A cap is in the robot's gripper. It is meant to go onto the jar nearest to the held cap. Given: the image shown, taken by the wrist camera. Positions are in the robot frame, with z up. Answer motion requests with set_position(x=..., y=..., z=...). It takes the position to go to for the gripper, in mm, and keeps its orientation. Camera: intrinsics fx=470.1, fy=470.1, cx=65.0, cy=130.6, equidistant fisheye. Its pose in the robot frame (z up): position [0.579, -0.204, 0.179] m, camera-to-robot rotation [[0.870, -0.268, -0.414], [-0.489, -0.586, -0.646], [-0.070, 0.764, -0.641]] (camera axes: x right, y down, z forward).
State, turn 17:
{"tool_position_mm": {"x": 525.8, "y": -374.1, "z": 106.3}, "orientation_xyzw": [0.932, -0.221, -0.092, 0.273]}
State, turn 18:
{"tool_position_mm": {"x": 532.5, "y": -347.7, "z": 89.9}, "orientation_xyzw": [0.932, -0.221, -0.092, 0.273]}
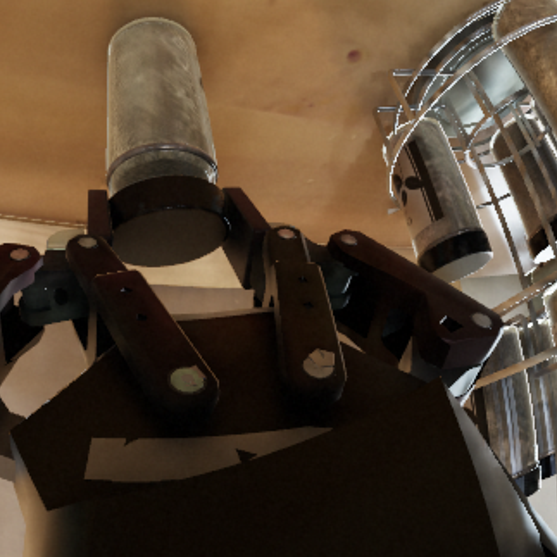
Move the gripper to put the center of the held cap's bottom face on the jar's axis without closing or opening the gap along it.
set_position(x=531.7, y=-350.5, z=89.9)
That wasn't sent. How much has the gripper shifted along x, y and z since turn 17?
{"x": 6.7, "y": 26.4, "z": -16.4}
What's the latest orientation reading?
[0.932, -0.221, -0.092, 0.273]
